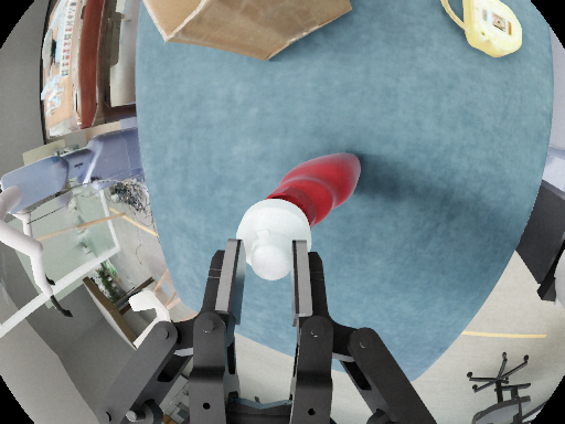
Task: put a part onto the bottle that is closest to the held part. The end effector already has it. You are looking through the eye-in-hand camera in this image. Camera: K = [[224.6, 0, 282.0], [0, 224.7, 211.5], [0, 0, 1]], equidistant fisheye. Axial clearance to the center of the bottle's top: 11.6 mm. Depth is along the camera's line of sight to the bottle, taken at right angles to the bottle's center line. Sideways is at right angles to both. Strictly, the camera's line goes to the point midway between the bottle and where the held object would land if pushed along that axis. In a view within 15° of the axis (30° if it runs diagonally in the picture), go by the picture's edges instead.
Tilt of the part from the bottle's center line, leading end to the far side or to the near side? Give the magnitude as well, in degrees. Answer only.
16° to the far side
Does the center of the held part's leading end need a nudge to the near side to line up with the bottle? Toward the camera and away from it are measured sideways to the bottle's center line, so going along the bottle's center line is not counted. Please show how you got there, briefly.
Leading end at (274, 231), bottle at (283, 219)
Gap along the axis ≈ 11.6 mm
Pushed straight on, it lands at (282, 223)
Its miss has a component of 2.9 px to the far side
Scale that way ≈ 1.26 px/mm
Offset = 2.9 / 1.26 = 2.3 mm
Answer: Yes
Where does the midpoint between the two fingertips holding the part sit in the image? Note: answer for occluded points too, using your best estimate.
(267, 260)
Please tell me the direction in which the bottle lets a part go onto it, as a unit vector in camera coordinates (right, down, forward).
[0.40, -0.39, 0.83]
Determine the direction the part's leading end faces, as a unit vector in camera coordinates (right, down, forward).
[0.02, -0.38, 0.92]
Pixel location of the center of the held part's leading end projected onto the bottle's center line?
(275, 227)
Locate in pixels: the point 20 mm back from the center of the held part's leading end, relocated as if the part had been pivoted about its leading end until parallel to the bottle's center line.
(258, 248)
